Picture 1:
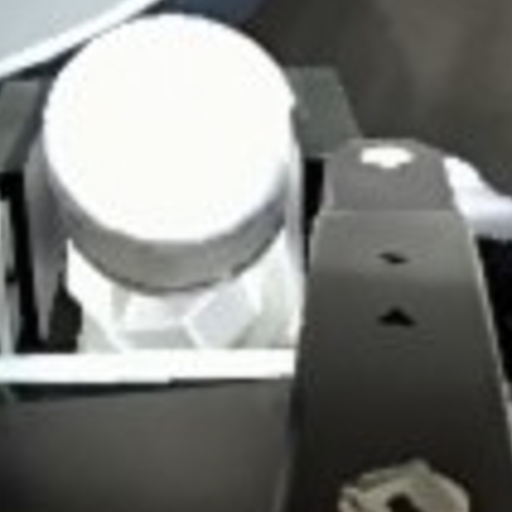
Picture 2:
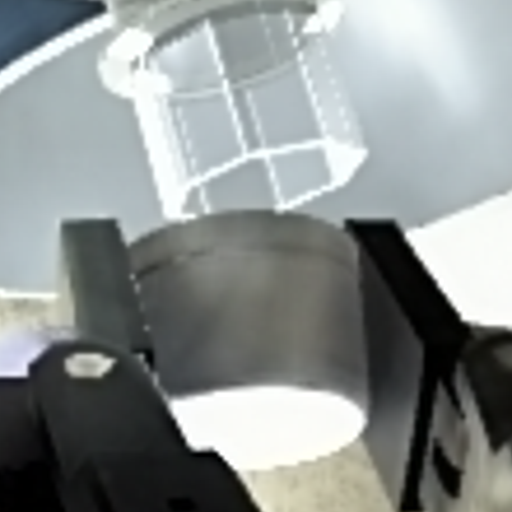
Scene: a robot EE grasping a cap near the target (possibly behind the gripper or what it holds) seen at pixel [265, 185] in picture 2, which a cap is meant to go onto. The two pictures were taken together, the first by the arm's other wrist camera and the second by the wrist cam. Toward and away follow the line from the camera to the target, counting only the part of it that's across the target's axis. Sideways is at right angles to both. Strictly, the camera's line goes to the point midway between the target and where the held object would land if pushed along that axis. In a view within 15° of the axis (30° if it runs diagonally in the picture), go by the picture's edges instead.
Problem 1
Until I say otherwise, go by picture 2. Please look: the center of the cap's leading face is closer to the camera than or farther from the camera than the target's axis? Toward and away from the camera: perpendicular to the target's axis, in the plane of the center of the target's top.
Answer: farther
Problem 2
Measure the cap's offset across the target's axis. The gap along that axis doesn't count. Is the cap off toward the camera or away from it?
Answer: away
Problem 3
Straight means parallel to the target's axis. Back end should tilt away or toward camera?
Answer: away
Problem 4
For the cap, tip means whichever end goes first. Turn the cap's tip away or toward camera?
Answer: toward
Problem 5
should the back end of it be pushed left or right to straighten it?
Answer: right
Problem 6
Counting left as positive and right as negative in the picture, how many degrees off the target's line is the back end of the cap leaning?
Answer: 8.6°
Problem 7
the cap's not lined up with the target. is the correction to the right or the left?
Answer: to the right
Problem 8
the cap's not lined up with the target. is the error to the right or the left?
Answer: to the left
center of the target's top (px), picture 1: (150, 247)
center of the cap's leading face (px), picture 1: (174, 186)
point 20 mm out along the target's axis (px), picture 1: (109, 184)
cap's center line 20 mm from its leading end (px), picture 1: (168, 134)
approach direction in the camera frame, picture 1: [0.21, 0.49, 0.84]
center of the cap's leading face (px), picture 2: (233, 267)
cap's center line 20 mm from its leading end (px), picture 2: (246, 417)
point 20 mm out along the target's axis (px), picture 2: (307, 337)
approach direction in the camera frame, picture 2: [-0.21, -0.93, 0.29]
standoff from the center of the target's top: 8.4 mm
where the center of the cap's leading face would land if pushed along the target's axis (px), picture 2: (216, 206)
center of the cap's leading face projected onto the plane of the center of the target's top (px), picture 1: (188, 212)
